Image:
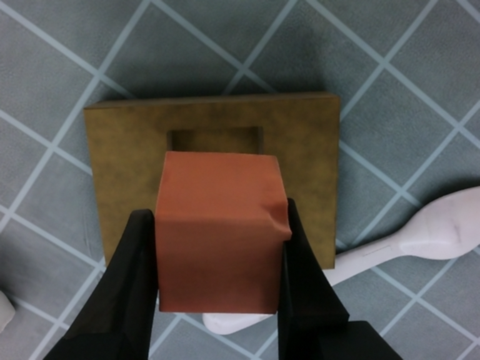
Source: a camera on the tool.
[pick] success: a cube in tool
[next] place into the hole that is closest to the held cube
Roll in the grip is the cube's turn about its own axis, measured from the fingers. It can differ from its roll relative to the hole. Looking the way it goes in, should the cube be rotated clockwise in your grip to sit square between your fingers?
No
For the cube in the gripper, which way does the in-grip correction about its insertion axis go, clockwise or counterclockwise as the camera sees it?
counterclockwise
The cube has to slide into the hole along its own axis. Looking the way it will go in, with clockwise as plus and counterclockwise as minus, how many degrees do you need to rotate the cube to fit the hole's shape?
-6°
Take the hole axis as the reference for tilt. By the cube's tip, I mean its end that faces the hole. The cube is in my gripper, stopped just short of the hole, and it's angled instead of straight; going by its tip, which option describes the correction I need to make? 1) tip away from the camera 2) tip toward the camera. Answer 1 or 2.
1
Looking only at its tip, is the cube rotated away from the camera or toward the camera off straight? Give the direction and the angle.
Toward the camera, 15°
